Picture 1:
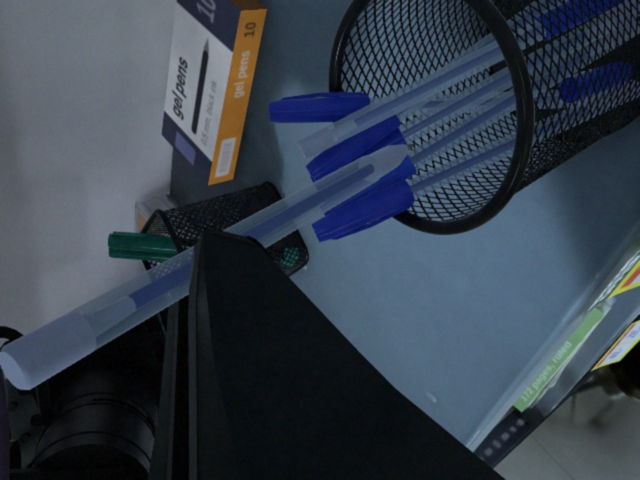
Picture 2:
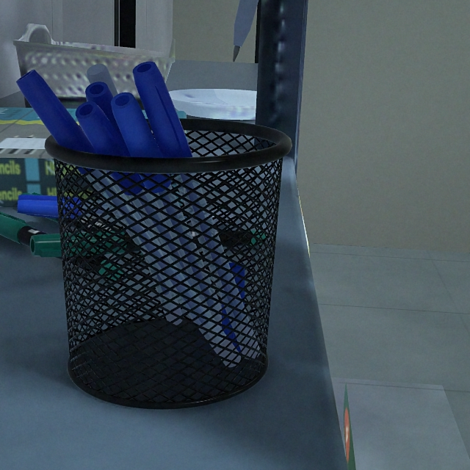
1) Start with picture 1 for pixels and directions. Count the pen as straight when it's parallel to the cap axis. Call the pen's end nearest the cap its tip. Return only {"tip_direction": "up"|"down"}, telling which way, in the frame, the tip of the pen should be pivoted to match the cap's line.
{"tip_direction": "down"}

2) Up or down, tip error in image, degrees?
Up 5.2°

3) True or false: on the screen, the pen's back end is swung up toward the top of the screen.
False

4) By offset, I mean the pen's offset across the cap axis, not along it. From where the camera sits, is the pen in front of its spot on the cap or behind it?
behind

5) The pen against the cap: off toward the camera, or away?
away

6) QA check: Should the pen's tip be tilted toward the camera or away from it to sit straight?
The tip should be tilted 14.7° toward the camera.

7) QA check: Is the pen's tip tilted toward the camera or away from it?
The tip is tilted 14.7° away from the camera.
